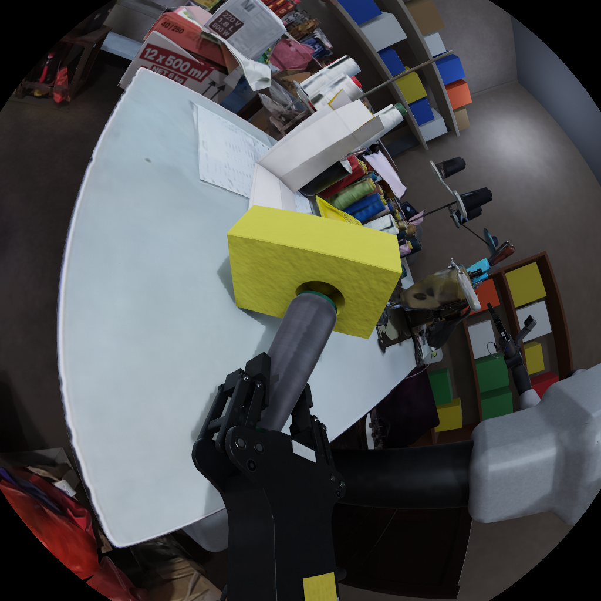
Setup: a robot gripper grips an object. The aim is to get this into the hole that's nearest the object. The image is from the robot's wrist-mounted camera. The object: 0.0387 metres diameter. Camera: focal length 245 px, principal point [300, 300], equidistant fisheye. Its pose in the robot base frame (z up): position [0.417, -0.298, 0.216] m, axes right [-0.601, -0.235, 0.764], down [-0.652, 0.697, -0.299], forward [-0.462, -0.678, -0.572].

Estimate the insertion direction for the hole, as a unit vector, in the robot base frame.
[0.00, -1.00, 0.00]
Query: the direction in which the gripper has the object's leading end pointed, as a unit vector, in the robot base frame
[-0.01, -0.98, 0.19]
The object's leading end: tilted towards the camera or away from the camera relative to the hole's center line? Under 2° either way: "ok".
Towards
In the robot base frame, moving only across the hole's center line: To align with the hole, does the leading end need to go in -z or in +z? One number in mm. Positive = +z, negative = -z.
0.7
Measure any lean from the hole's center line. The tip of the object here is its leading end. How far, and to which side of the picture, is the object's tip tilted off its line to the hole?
8.0° to the right
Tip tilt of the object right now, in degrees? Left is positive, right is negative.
-8.0°
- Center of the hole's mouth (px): [319, 300]
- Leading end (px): [316, 305]
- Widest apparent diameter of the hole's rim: 52 px
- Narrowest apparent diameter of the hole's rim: 36 px
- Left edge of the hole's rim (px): [294, 294]
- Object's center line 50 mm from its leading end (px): [291, 360]
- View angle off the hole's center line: 46.2°
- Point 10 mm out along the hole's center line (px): [316, 309]
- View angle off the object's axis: 55.3°
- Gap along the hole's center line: 6.1 mm
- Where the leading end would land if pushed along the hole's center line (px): [317, 300]
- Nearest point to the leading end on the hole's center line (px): [317, 306]
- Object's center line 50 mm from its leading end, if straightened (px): [301, 359]
